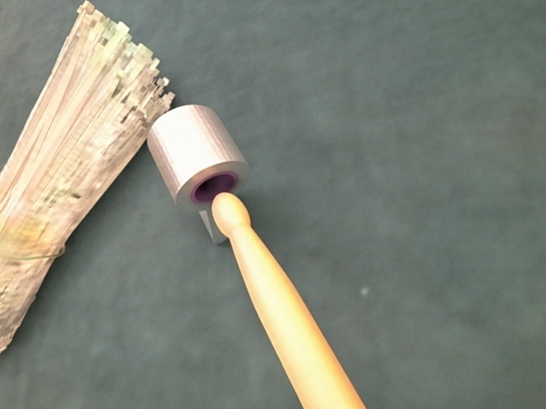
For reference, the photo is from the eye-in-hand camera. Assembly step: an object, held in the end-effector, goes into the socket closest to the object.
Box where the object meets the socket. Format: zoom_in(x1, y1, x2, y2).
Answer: zoom_in(150, 160, 290, 300)
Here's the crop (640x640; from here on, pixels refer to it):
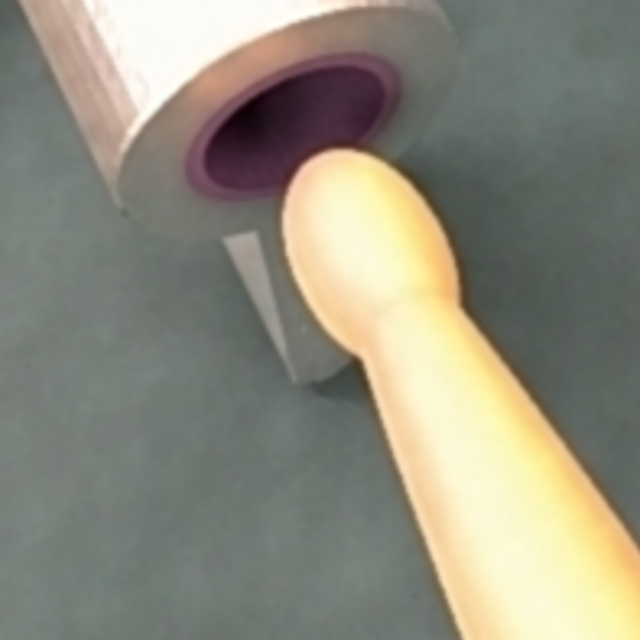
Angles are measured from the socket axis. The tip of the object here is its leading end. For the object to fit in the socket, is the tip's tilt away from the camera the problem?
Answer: Yes
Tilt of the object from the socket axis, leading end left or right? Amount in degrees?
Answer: 0°
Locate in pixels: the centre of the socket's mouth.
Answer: [296, 130]
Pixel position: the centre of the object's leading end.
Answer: [321, 165]
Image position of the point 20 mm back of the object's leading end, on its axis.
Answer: [411, 332]
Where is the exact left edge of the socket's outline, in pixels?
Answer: [207, 177]
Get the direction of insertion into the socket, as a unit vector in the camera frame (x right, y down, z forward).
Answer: [-0.49, -0.79, 0.35]
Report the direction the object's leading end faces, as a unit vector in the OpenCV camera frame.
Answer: [-0.47, -0.73, 0.50]
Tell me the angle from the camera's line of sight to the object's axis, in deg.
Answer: 54
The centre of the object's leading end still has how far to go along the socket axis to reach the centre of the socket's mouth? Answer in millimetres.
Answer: 4.3 mm
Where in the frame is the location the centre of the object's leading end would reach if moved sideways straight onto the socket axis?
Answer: [316, 166]
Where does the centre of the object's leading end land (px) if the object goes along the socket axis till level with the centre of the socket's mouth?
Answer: [301, 129]
